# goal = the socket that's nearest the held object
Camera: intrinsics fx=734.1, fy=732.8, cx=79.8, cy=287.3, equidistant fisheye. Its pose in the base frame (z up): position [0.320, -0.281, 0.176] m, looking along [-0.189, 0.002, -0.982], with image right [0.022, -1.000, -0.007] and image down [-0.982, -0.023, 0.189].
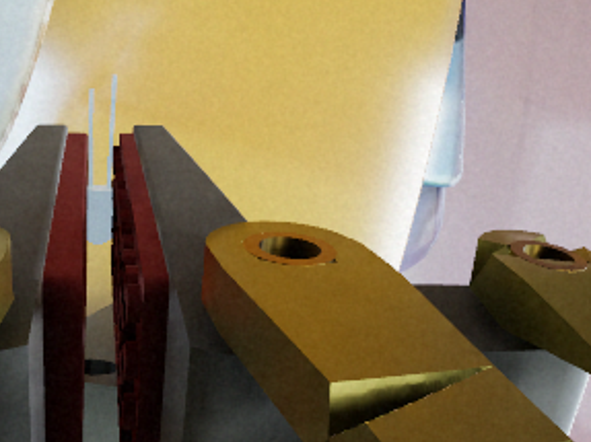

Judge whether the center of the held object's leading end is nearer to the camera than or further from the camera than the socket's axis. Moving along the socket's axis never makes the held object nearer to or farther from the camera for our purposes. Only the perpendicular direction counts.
nearer
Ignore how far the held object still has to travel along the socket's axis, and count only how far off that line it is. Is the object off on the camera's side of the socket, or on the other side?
the camera's side
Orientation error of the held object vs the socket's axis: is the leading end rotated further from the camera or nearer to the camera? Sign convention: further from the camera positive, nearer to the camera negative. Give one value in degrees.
5
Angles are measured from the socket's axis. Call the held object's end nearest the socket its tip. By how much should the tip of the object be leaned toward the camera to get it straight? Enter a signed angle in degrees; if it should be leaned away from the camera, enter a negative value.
5°
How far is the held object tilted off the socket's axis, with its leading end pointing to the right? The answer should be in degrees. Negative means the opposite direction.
-1
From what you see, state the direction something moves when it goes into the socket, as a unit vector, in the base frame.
[-1.00, 0.00, 0.00]
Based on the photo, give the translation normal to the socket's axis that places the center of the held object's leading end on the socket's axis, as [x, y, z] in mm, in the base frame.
[0.0, 0.3, -6.4]
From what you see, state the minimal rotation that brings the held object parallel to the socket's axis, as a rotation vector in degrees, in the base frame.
[0, 5, 1]
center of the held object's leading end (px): (97, 244)
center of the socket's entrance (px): (91, 366)
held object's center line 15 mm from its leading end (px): (101, 144)
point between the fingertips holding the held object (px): (99, 205)
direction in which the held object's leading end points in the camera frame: [-0.04, 0.96, 0.28]
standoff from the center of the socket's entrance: 21.1 mm
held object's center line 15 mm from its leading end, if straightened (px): (99, 143)
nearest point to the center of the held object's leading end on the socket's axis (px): (95, 239)
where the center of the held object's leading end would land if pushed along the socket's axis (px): (93, 378)
